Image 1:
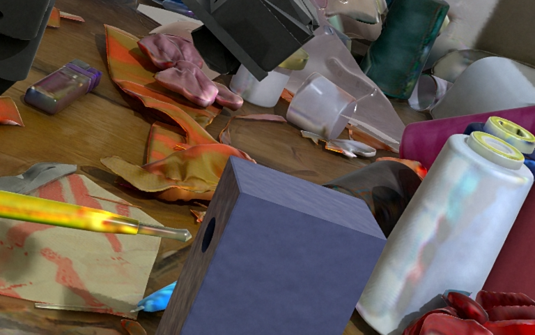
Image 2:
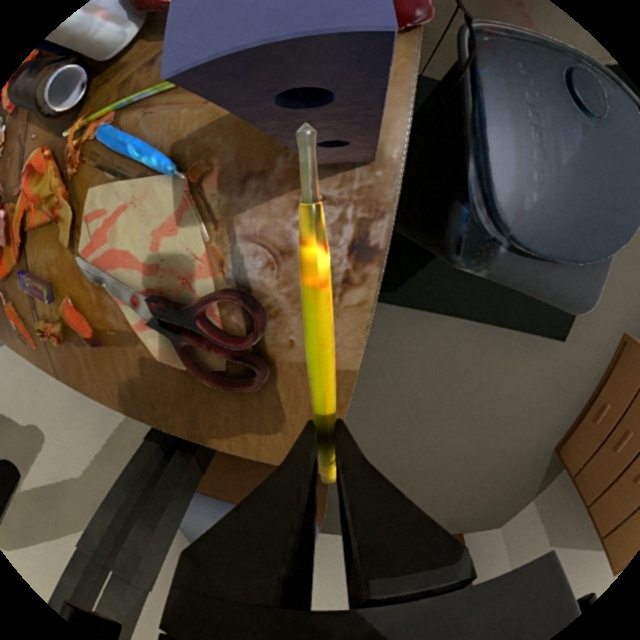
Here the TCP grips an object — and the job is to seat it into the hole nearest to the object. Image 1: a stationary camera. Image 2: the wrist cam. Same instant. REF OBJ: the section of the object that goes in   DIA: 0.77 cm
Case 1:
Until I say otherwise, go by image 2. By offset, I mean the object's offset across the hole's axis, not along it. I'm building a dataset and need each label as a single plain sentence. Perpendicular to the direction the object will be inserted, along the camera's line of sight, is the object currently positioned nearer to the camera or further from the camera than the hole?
It is positioned further from the camera.

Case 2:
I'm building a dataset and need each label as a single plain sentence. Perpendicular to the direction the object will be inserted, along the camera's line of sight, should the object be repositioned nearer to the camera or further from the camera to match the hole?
It should be repositioned nearer to the camera.

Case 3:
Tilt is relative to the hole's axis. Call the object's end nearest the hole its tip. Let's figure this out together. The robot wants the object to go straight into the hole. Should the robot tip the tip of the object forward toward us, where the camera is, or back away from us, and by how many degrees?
Back away from us, 9 degrees.

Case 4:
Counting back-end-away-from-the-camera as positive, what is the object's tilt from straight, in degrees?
9 degrees
